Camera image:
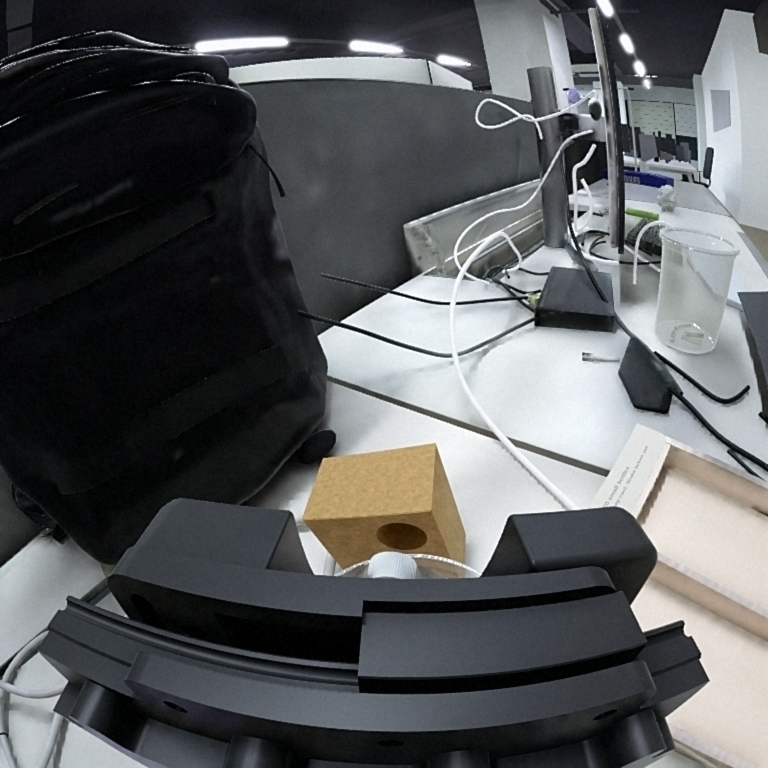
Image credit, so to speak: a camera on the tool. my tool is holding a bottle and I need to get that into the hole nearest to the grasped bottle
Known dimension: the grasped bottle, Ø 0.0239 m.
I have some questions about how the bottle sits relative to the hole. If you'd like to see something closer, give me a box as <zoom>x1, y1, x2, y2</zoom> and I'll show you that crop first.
<zoom>330, 450, 460, 580</zoom>
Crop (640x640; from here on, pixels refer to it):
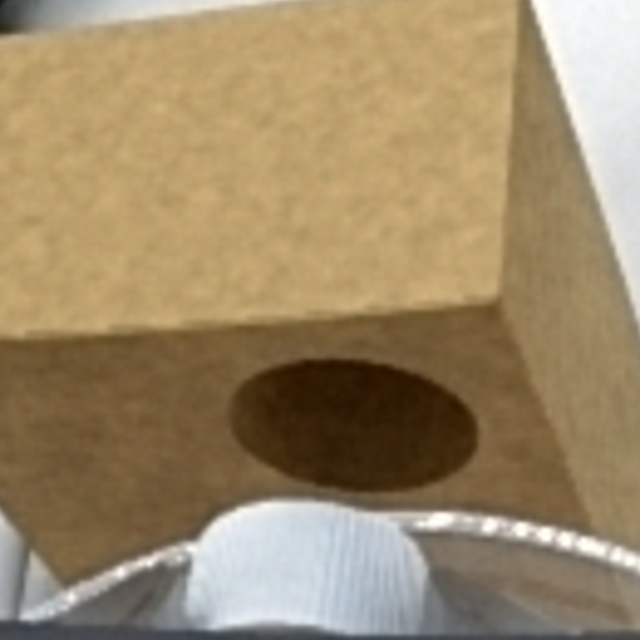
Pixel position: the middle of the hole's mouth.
(352, 429)
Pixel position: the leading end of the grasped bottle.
(311, 562)
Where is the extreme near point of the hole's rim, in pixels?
(363, 360)
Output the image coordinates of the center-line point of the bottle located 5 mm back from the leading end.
(305, 607)
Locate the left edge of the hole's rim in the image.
(227, 412)
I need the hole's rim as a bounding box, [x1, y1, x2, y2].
[227, 359, 479, 492]
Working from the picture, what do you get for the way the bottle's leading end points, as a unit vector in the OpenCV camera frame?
[0.12, -0.48, 0.87]
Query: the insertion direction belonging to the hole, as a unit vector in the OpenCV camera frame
[0.14, -0.57, 0.81]
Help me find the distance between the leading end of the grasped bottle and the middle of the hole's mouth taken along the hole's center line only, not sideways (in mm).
23 mm
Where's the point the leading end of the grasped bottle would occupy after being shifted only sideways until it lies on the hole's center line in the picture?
(324, 627)
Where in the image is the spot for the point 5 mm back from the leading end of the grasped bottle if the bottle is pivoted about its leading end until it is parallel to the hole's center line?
(304, 610)
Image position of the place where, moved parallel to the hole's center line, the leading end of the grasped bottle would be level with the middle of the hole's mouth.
(342, 356)
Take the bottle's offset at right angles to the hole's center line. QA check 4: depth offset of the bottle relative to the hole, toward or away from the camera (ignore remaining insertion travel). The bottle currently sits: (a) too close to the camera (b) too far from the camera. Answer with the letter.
a
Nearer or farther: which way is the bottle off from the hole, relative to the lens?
Nearer
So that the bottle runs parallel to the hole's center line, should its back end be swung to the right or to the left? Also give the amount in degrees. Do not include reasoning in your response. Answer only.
Left, 1 degree
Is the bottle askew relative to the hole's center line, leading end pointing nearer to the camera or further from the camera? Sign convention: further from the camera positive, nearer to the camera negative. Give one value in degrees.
6
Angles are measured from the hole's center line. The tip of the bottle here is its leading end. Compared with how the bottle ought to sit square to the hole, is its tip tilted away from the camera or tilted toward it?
Away from the camera
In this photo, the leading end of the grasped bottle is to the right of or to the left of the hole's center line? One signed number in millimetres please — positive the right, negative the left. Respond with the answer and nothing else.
-2
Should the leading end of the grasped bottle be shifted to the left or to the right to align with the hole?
Right
